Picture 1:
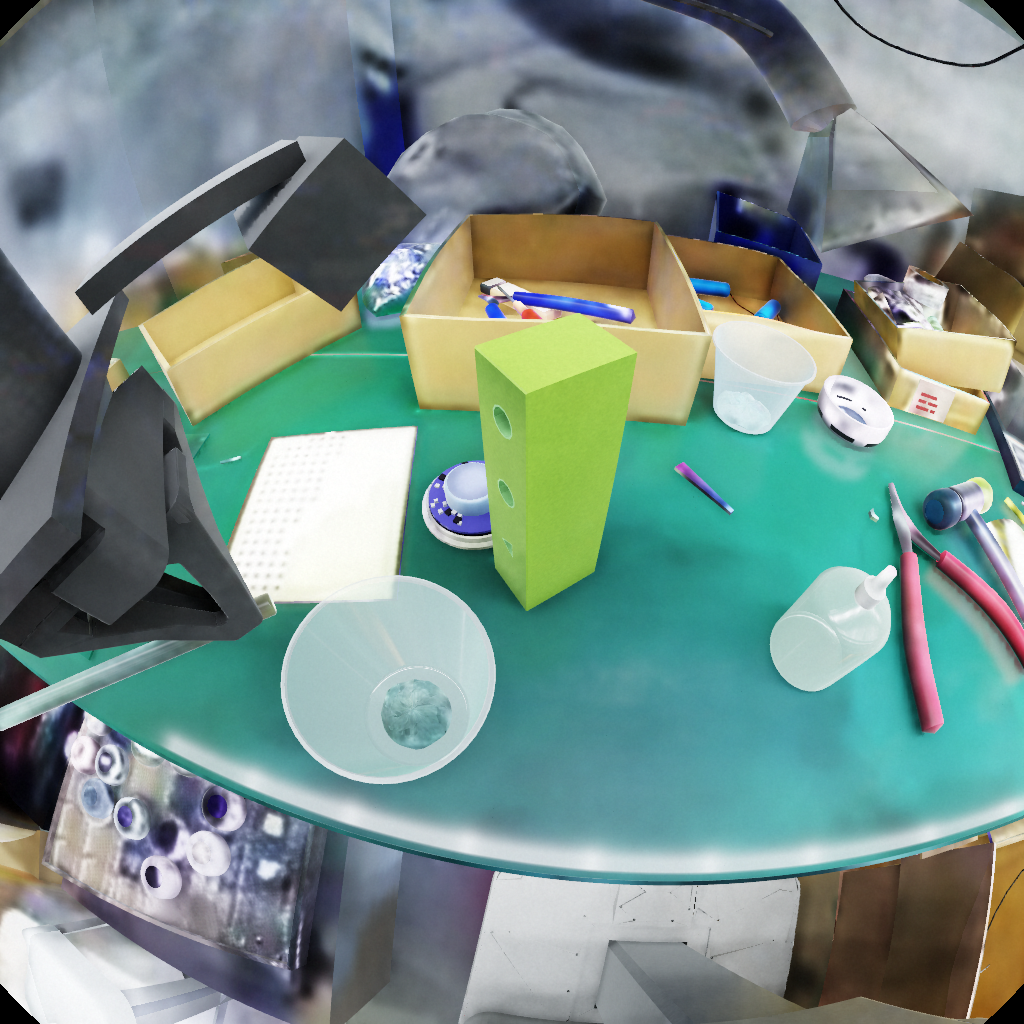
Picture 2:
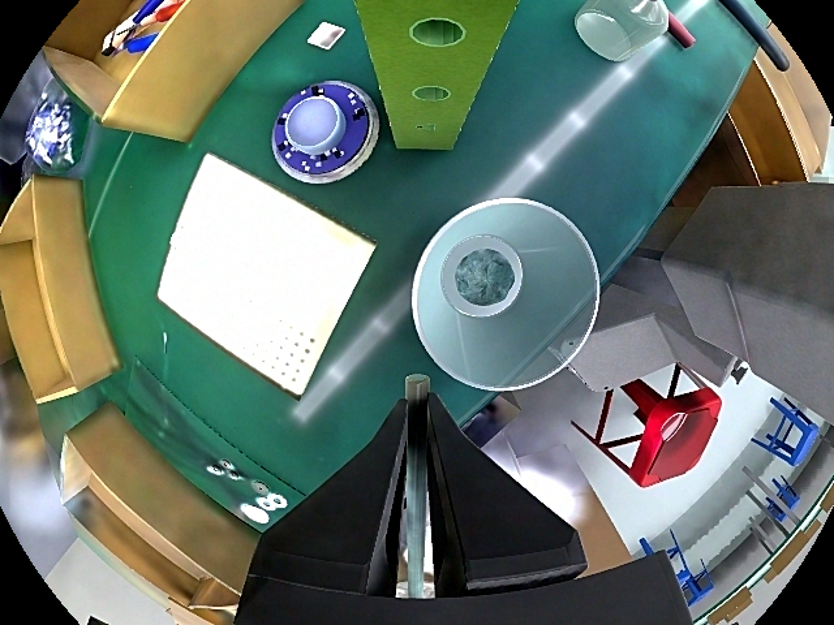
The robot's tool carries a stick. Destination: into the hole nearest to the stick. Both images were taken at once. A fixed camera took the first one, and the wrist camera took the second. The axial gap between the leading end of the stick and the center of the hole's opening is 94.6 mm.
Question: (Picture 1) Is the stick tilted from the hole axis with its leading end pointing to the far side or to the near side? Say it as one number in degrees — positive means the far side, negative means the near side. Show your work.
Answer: If it were straight, the stick would be seen about 102° from end-on
It's seen about 96° from end-on
Its rear end leans 102 - 96 = 6° to the near side, so its leading end points to the far side
=> 6

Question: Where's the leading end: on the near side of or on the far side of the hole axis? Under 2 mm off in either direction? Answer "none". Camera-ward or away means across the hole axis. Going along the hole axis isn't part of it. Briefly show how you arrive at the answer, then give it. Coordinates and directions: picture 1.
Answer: Picture 1: leading end at [272, 602], hole at [505, 493]
Picture 2: leading end at [417, 377], hole at [431, 93]
Let g be the gap along the axis, d the offset away from picture 1's camera, and s the offset downward in picture 1
s ≈ -1.9 mm
In picture 1 it looks 90.2 mm out along the axis: 0.95 g + 0.32 d = 90.2
In picture 2 it looks -2.3 mm across the axis (right is positive): -0.63 d + 0.78 s = -2.3
Solving: g = 94.5 mm, d = 1.3 mm
=> none
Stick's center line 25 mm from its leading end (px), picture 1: [212, 628]
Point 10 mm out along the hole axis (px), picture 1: [482, 504]
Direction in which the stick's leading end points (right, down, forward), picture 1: [0.84, -0.36, 0.41]
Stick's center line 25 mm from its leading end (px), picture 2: [417, 439]
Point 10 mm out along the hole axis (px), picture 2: [431, 121]
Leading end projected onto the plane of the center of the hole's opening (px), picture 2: [424, 93]
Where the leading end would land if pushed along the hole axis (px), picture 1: [502, 489]

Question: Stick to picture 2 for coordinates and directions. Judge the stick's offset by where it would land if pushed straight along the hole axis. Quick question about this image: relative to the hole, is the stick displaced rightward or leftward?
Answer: It's displaced leftward.

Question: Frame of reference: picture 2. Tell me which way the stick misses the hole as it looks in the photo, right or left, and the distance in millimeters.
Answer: Left, 2.3 millimeters
